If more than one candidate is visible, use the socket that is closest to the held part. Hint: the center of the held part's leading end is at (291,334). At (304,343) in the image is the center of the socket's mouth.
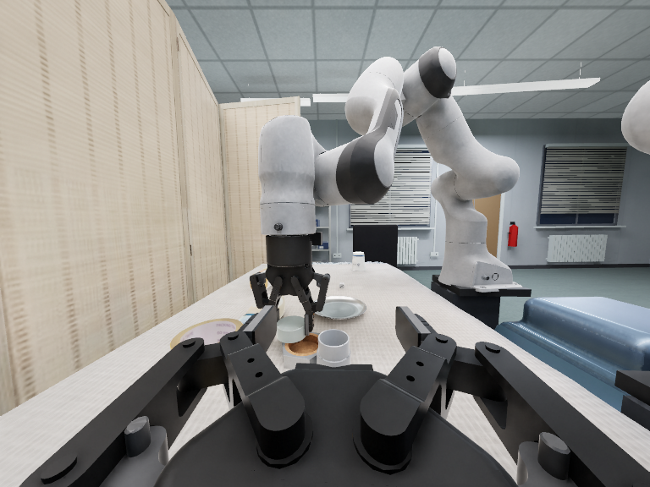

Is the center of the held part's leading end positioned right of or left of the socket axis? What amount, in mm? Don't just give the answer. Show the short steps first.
Lower end at (291,334), socket at (304,343)
Gap along the axis ≈ 4.4 mm
Pushed straight in, it lands at (292,336)
Its miss has a component of 12.3 px left
Scale that way ≈ 0.59 px/mm
Offset = 12.3 / 0.59 = 20.8 mm
Answer: 20.8 mm left
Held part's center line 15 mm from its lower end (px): (291,326)
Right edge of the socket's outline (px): (320,341)
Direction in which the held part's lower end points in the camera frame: [0.01, 0.99, 0.11]
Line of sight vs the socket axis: 58°
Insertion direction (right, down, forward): [0.01, 1.00, 0.09]
